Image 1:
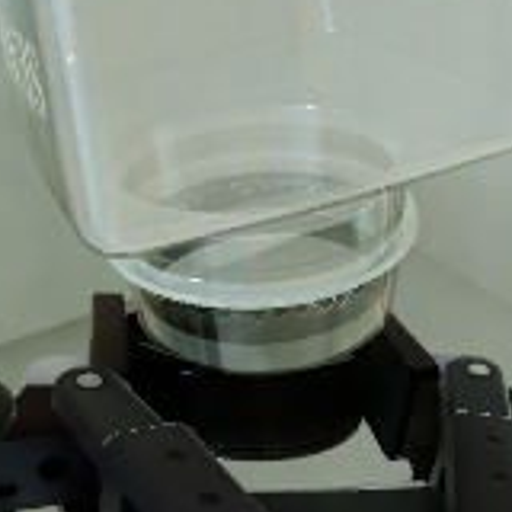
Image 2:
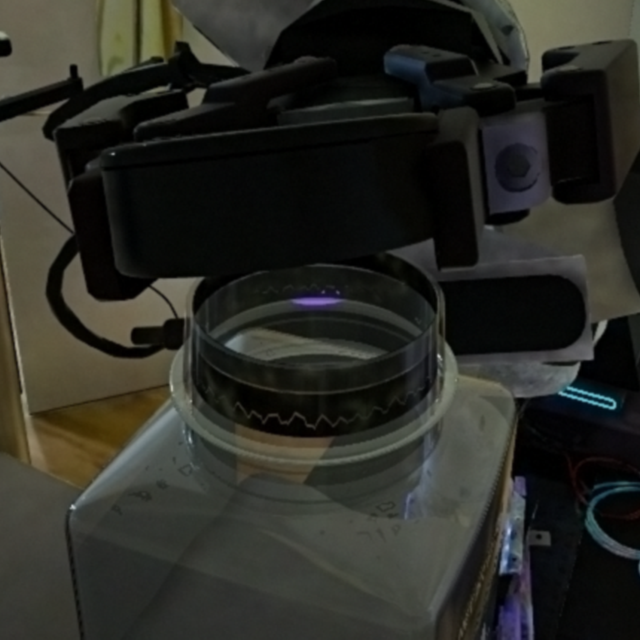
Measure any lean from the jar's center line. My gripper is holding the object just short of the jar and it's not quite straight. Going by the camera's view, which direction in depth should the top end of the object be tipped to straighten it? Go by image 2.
Toward the camera
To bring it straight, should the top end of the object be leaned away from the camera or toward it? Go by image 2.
Lean it 20 degrees toward the camera.
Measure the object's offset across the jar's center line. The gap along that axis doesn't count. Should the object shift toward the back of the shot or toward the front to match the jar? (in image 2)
Toward the back
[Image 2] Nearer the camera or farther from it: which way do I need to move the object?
Farther from it.
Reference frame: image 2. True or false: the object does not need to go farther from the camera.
False
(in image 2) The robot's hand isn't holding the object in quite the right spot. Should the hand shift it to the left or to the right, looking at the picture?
It should shift it to the right.
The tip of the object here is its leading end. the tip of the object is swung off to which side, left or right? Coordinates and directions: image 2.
right
